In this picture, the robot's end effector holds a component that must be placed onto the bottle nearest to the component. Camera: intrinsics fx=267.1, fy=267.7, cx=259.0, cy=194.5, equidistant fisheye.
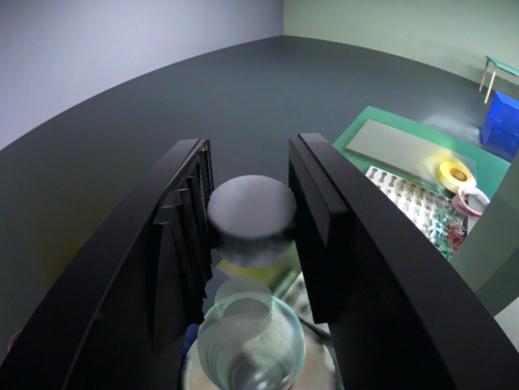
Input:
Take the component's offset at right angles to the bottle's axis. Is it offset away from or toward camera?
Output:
Away
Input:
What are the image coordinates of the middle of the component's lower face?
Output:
(253, 235)
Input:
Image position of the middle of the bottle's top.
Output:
(243, 299)
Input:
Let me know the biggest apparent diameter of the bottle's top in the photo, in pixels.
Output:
58 px
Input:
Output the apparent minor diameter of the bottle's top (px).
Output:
51 px
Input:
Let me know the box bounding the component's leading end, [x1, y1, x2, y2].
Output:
[212, 205, 294, 270]
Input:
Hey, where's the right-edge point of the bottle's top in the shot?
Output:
(272, 296)
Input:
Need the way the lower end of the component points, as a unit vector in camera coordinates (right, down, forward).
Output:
[0.01, 0.73, 0.68]
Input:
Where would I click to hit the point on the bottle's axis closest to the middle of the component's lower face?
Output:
(236, 254)
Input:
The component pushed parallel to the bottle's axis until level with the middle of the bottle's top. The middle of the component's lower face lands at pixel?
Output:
(256, 283)
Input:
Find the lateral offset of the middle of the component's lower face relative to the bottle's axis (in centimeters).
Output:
0.9 cm
